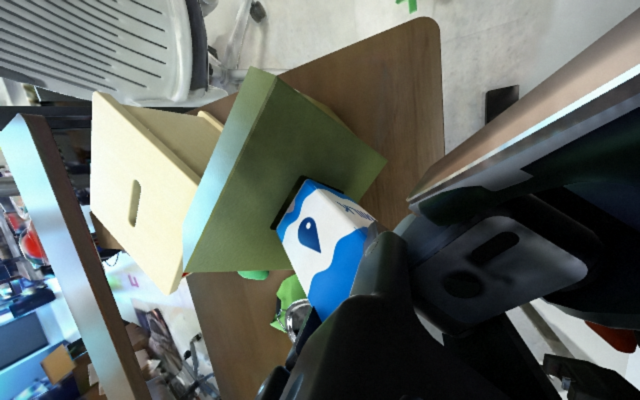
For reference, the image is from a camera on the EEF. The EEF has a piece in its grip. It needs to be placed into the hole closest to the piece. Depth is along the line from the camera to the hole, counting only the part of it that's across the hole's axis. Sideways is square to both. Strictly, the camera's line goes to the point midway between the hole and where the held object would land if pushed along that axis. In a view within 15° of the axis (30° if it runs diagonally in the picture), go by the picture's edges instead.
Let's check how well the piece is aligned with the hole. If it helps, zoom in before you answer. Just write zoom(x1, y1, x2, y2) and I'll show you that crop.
zoom(210, 130, 380, 300)
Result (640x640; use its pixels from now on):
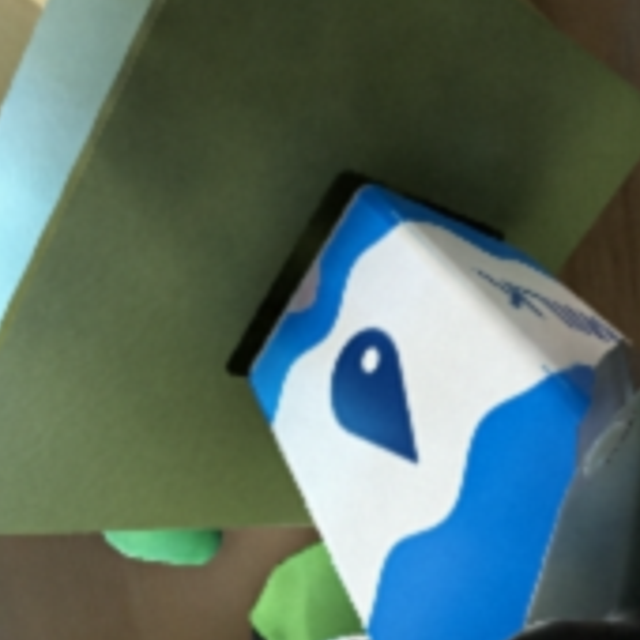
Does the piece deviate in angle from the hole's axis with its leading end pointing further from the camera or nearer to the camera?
further
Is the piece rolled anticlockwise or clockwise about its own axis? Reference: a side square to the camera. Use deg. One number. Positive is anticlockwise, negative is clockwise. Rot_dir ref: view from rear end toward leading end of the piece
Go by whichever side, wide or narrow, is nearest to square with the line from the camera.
+26
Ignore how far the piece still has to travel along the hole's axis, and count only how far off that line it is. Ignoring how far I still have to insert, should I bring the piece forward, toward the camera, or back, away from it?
I should bring it forward.
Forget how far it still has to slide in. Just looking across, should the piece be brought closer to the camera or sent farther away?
closer
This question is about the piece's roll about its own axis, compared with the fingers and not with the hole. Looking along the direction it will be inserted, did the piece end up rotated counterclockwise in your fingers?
Yes
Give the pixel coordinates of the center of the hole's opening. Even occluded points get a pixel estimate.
(372, 299)
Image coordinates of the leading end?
(386, 308)
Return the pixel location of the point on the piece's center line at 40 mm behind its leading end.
(516, 472)
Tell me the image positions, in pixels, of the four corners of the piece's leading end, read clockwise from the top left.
(356, 178), (515, 249), (409, 409), (240, 375)
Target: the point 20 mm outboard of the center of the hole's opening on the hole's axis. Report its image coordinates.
(430, 375)
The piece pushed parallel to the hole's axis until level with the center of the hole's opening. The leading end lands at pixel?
(380, 301)
